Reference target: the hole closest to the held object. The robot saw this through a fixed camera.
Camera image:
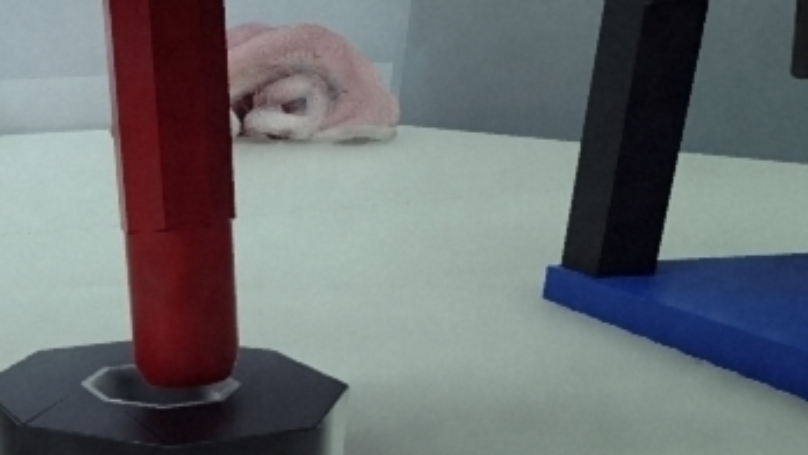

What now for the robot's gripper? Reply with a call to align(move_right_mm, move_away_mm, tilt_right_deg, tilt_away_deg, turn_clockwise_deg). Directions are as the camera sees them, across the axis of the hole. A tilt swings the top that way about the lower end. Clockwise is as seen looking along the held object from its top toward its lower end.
align(-3.5, 3.0, 6, -5, 0)
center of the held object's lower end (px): (187, 379)
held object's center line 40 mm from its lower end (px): (165, 42)
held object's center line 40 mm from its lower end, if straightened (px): (202, 38)
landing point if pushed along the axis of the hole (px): (187, 391)
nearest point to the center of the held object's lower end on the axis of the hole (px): (159, 372)
